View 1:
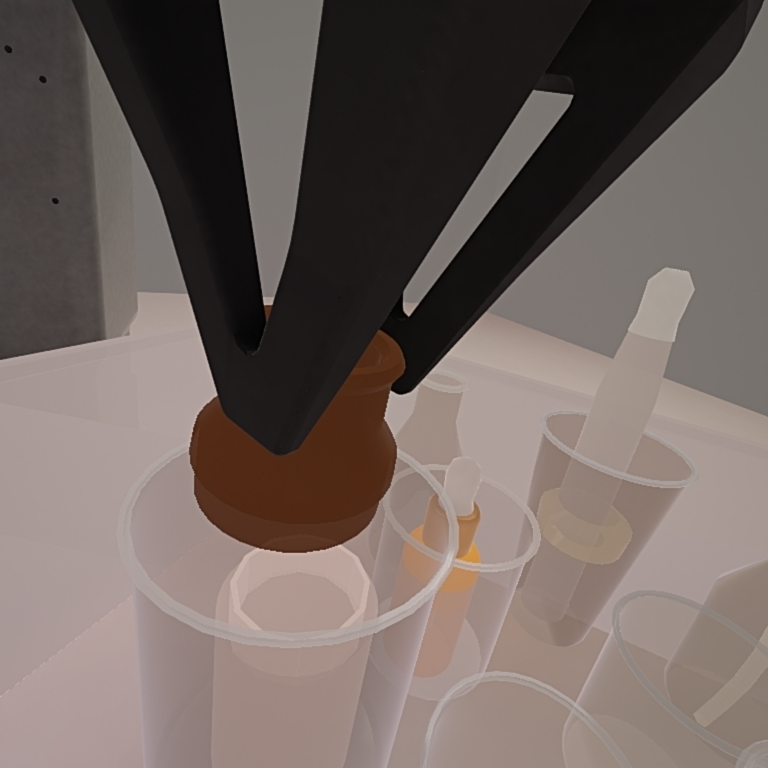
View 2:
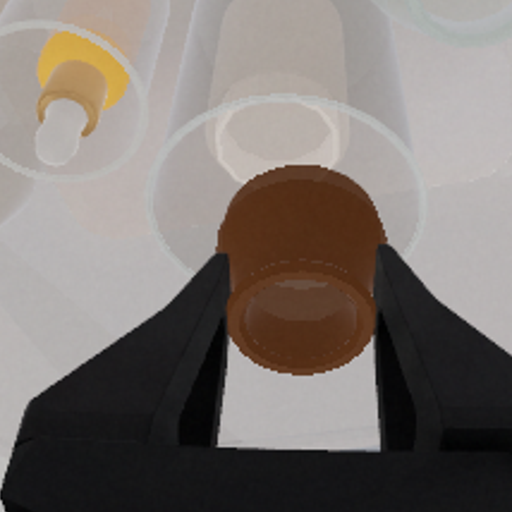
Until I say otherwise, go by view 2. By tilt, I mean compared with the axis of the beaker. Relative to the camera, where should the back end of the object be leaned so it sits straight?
Away from the camera

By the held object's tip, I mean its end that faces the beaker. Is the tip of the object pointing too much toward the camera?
No

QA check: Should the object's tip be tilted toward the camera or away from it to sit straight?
The tip should be tilted 6° toward the camera.

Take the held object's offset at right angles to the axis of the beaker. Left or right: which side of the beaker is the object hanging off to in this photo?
right
